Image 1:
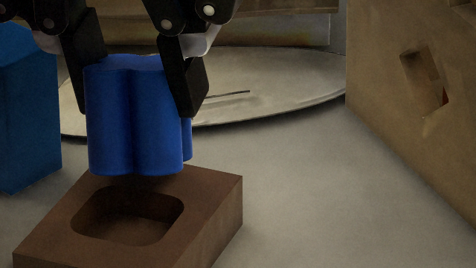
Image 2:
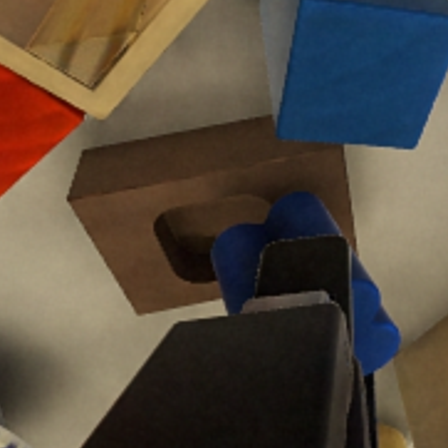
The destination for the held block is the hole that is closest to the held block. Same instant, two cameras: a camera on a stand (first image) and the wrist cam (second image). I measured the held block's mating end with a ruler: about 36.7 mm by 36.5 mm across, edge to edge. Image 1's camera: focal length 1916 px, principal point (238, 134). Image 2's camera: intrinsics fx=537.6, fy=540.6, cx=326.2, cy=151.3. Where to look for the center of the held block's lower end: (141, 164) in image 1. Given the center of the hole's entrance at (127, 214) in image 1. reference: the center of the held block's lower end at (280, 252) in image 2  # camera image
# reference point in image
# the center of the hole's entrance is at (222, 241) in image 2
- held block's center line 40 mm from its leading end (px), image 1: (135, 62)
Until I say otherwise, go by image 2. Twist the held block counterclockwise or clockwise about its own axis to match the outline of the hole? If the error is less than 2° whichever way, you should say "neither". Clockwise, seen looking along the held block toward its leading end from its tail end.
clockwise
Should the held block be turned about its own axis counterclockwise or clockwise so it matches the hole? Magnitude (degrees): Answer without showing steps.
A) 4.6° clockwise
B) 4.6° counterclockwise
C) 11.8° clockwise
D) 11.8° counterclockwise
C
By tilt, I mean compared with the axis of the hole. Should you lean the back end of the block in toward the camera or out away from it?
away
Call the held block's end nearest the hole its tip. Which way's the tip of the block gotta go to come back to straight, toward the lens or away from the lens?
Toward
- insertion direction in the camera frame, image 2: [-0.14, -0.62, 0.77]
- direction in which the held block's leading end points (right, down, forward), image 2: [-0.37, -0.43, 0.82]
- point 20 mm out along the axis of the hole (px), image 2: (221, 293)
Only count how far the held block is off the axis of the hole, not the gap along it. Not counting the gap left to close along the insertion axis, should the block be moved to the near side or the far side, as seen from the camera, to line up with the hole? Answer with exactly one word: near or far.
far
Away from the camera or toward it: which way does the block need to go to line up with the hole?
away
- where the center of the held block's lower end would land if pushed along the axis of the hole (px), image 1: (142, 189)
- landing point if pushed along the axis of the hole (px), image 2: (277, 226)
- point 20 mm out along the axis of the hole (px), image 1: (125, 169)
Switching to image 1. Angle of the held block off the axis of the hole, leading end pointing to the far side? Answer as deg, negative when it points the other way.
-17.4
